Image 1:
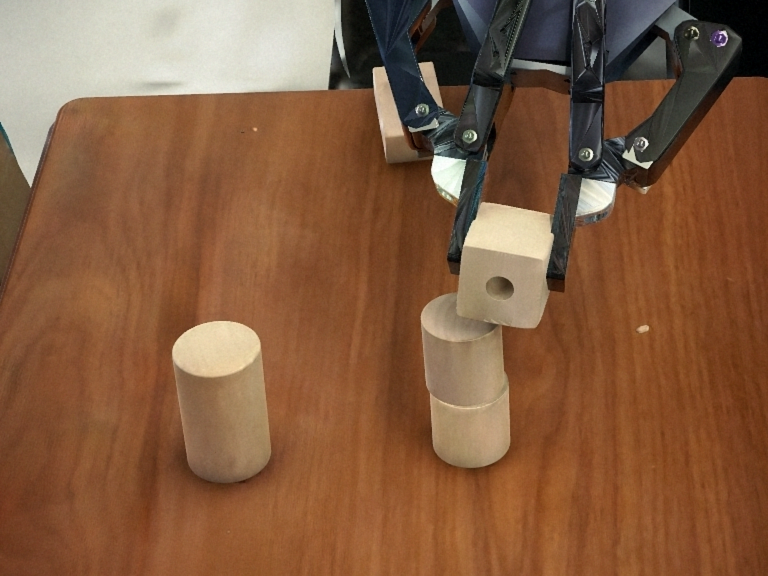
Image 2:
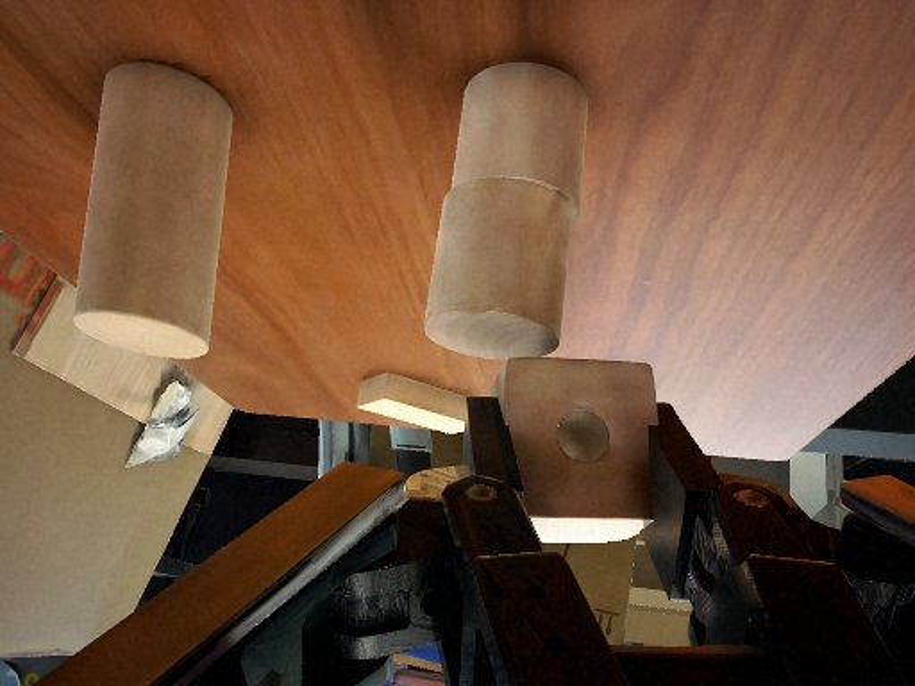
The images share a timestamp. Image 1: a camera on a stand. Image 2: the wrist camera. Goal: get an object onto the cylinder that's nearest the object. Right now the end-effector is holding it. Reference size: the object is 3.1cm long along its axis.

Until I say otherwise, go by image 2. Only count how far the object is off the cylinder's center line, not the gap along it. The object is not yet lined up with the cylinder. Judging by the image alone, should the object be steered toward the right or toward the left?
Toward the left

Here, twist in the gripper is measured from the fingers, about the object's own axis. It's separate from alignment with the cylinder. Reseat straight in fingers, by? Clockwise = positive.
-2.6°

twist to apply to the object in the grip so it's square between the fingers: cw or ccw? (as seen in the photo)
ccw

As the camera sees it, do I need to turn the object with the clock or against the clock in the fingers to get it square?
against

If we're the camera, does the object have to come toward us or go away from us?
toward us

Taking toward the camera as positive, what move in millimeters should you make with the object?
1.2 mm

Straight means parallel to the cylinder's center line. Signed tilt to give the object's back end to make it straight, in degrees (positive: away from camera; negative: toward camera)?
+1.9°

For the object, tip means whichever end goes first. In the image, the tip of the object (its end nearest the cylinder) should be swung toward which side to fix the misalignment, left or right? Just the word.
right
